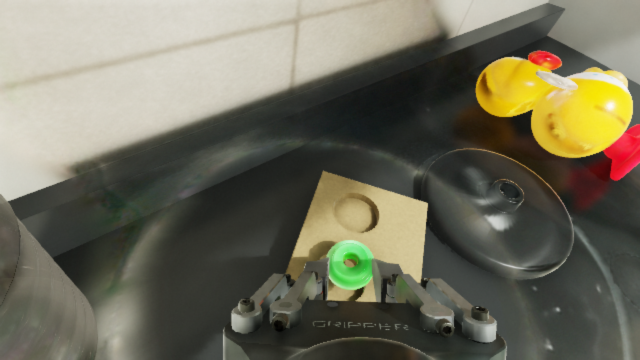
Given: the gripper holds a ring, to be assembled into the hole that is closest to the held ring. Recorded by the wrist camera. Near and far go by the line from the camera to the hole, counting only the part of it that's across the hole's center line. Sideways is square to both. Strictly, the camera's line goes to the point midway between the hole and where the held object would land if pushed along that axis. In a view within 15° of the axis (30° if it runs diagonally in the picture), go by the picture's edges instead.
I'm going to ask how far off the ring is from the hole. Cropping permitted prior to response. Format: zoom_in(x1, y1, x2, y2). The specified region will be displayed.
zoom_in(280, 220, 410, 350)
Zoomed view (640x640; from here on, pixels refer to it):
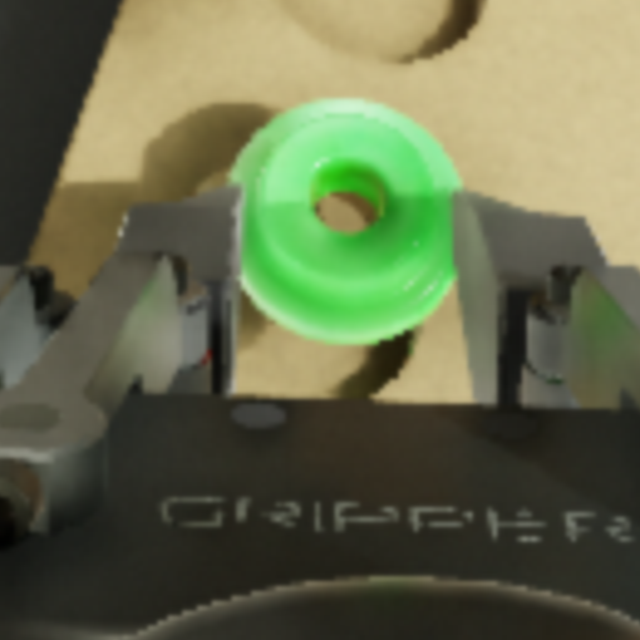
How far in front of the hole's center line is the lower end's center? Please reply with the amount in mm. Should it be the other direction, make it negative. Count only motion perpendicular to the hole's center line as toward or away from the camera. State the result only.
-4
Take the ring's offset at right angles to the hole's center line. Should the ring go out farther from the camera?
No
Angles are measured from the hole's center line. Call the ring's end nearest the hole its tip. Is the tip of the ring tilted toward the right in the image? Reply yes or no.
yes
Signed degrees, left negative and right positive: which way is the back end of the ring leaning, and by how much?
-6.2°
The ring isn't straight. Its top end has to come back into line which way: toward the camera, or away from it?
away
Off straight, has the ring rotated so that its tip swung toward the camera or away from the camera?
Away from the camera
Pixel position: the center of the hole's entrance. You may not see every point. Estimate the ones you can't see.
(294, 279)
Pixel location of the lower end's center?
(343, 225)
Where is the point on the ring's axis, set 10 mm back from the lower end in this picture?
(346, 201)
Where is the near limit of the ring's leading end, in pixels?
(295, 335)
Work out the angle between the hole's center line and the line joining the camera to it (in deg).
26.3°
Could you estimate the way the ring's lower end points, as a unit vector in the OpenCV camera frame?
[0.04, 0.53, 0.85]
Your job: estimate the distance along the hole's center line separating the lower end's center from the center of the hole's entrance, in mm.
13 mm
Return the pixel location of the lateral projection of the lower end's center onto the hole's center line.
(312, 239)
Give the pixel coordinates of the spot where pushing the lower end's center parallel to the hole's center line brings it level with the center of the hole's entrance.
(324, 265)
